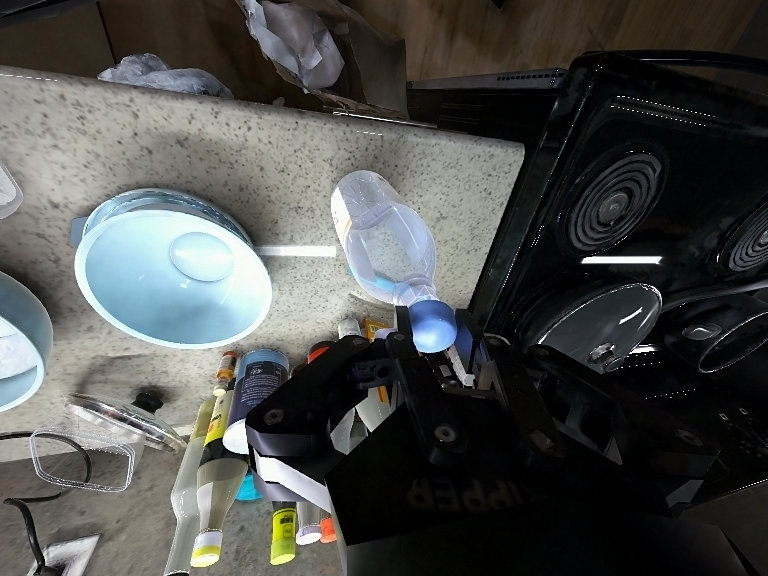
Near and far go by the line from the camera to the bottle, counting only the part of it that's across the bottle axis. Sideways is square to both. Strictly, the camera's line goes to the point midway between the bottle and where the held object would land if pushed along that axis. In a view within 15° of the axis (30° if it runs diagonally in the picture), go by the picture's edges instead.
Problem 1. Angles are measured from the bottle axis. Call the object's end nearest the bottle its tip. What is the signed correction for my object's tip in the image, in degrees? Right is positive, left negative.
-14°
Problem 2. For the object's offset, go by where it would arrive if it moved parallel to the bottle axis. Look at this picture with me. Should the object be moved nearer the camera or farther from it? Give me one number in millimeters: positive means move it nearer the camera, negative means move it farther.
-3.1 mm
